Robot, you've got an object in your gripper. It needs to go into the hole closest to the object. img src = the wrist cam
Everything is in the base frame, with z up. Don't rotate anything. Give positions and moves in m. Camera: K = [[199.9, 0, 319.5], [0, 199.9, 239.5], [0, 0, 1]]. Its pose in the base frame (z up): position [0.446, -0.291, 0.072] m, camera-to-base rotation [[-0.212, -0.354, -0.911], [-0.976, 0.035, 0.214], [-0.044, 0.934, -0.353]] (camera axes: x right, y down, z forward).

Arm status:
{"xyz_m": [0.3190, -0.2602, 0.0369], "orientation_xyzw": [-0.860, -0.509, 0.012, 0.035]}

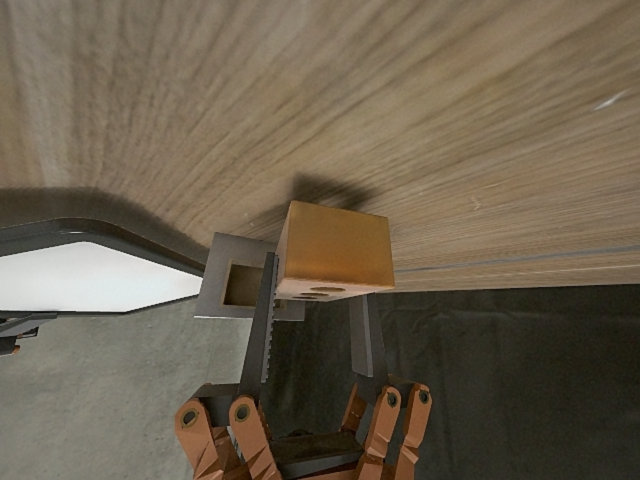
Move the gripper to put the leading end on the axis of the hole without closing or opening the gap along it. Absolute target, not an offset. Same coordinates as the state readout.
[0.3383, -0.2343, 0.0415]
